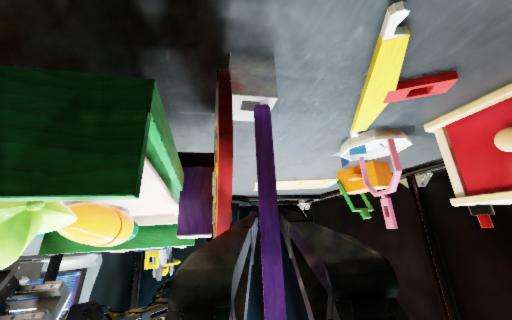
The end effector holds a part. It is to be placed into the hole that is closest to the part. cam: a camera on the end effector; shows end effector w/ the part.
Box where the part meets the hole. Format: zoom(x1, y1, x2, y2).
zoom(220, 70, 320, 170)
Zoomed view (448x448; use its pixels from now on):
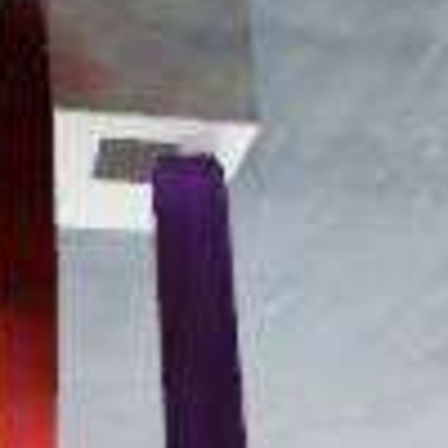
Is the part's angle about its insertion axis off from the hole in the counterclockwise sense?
Yes.
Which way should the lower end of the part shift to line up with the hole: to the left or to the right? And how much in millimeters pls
8.6 mm left
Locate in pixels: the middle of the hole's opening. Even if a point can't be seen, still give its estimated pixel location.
[134, 162]
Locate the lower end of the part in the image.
[186, 167]
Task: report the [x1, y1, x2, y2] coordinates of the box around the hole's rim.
[89, 136, 182, 185]
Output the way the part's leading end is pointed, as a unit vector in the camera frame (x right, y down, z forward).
[-0.05, -0.96, 0.26]
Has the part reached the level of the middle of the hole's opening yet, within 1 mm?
Yes
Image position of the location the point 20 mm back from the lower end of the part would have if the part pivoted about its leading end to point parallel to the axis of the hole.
[194, 276]
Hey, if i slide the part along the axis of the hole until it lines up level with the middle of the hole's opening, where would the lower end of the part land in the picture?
[186, 164]
